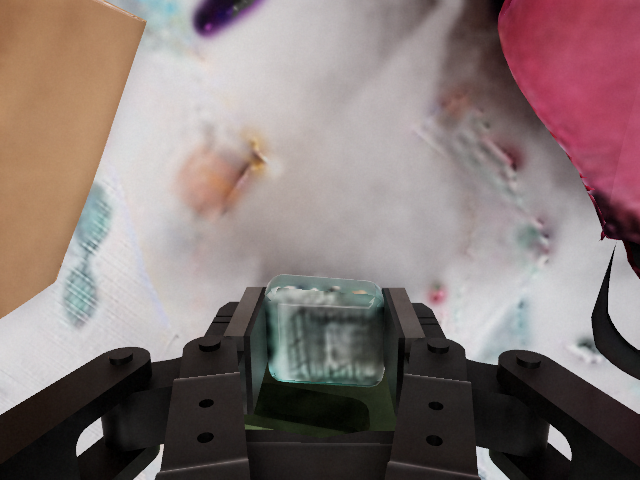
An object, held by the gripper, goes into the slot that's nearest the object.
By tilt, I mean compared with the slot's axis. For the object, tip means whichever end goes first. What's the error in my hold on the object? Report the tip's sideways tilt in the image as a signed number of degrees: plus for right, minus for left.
7°
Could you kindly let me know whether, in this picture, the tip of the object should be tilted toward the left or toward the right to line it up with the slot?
The tip should be tilted toward the left.
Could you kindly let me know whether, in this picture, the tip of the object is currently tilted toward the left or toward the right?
The tip is tilted toward the right.
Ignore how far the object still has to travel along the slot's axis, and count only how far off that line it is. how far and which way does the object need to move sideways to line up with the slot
3.1 mm left
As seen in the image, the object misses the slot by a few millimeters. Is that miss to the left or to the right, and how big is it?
To the right, 3.1 mm
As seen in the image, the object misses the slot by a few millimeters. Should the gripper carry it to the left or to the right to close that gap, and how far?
To the left, 3.1 mm
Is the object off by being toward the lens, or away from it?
Away from the lens, 8.0 mm.
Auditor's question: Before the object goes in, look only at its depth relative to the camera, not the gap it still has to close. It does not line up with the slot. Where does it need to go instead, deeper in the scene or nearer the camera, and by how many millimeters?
Nearer the camera, 8.0 mm
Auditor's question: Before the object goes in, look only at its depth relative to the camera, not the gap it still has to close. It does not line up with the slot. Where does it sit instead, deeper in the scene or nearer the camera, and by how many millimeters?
Deeper in the scene, 8.0 mm
